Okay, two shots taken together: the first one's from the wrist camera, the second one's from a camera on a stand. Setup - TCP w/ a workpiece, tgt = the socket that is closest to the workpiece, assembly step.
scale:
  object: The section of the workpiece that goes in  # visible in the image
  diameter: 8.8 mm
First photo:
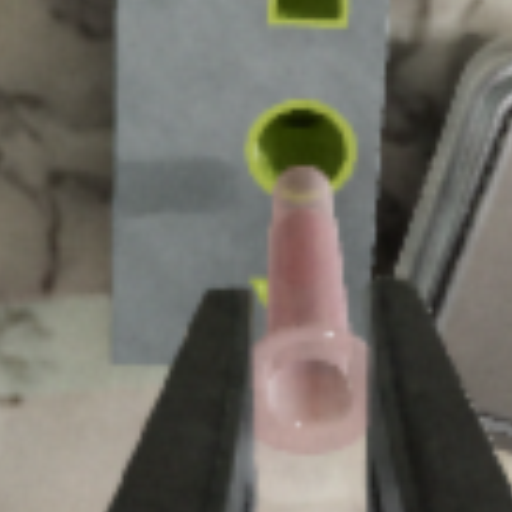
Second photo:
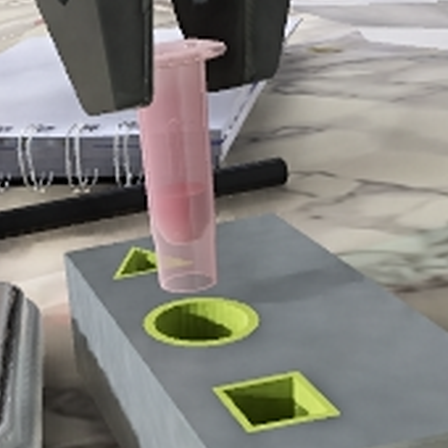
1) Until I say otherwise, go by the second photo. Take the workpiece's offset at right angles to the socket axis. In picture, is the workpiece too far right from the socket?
No
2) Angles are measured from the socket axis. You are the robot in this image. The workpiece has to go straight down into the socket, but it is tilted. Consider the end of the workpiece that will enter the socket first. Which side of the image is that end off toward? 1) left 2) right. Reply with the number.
2
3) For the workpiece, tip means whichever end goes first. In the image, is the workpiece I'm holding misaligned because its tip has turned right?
Yes
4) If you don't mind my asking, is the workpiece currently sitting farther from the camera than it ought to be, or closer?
farther
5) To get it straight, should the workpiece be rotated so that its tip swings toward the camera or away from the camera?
Away from the camera
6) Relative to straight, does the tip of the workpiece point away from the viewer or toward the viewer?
toward
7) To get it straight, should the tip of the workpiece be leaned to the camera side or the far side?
Lean it 3.6° to the far side.
